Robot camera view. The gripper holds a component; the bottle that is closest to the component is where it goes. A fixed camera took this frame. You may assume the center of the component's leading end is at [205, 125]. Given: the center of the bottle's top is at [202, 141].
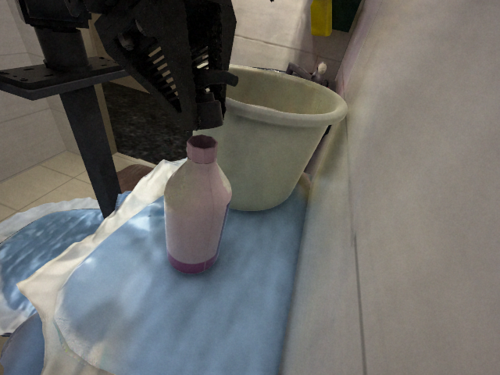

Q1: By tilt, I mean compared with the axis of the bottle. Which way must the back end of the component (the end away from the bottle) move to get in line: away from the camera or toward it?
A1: Toward it
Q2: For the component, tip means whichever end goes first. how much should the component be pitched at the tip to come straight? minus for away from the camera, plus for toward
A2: -14.1°
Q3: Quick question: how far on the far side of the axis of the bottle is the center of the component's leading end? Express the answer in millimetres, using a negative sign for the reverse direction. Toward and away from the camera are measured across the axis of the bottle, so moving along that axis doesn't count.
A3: +7.0
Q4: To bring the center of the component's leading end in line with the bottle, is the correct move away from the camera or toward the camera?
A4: Toward
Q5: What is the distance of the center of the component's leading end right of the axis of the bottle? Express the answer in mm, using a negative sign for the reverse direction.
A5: +1.2
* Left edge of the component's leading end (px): [186, 127]
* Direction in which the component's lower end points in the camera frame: [0.07, 0.88, 0.46]
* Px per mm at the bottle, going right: 1.2
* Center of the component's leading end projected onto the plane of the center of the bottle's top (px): [204, 137]
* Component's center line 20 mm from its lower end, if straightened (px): [206, 101]
